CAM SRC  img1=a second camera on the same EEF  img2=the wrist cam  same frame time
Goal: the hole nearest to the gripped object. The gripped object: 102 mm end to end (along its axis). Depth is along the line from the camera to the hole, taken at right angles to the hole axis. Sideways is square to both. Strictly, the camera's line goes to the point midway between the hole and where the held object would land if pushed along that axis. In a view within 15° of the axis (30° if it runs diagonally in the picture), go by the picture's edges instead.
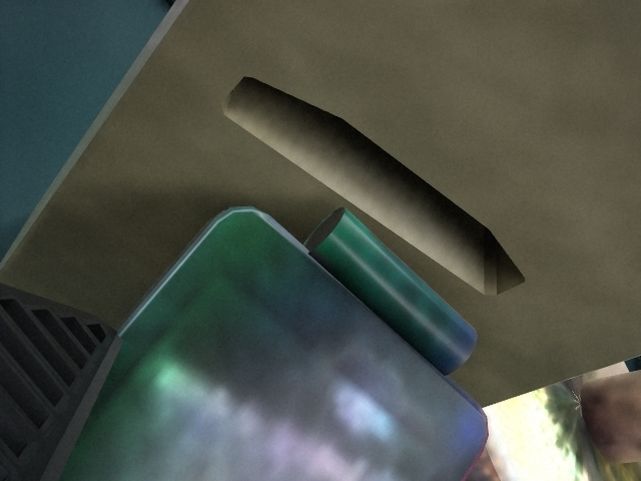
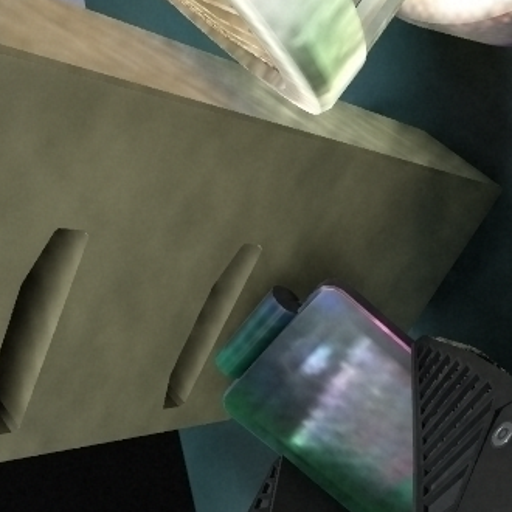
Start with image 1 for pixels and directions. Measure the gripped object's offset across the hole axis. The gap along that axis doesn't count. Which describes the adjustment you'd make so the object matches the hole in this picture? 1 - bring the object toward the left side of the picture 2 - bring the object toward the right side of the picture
1
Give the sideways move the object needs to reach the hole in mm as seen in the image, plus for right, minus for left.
-3.1 mm
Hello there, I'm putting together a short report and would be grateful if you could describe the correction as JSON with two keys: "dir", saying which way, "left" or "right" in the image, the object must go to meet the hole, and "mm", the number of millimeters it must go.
{"dir": "left", "mm": 3.1}
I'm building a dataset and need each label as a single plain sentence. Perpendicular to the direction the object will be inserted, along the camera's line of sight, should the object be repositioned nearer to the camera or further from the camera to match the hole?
It should be repositioned nearer to the camera.
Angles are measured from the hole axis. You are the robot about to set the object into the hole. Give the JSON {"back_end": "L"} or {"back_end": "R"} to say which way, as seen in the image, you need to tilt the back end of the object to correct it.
{"back_end": "R"}
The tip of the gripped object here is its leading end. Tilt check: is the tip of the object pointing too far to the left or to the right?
right
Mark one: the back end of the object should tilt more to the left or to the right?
right
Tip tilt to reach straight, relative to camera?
19° away from the camera.
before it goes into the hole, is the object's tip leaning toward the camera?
yes
